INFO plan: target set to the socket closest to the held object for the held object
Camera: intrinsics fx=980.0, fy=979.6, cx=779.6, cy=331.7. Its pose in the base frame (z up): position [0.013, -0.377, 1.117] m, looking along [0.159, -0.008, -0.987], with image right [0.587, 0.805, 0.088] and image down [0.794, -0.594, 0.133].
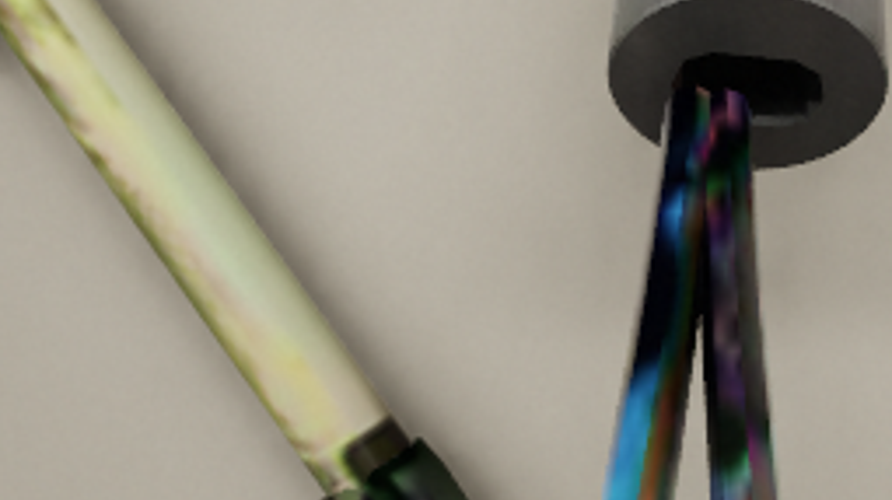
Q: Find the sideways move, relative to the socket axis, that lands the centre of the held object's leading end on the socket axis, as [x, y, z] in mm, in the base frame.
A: [2.7, 4.8, 1.5]

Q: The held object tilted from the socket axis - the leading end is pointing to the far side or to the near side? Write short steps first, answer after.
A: Leading end at (708, 107)
50 mm back along its center line: (694, 464)
If it were straight, that would be at (692, 453)
The difference has a component of 12.4 px to the far side
At about 2.55 px/mm, that's 12.4 / 2.55 = 4.9 mm
Its tail end leans asin(4.9 / 50) = 6° that way, so its leading end points to the near side
Final answer: Near side

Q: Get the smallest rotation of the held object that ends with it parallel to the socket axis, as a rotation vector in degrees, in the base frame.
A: [-3, -4, 0]
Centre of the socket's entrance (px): (748, 91)
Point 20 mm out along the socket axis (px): (745, 215)
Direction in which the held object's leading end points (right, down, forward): [0.01, -0.94, 0.33]
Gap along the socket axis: 1.8 mm
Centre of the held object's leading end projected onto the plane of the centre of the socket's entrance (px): (708, 97)
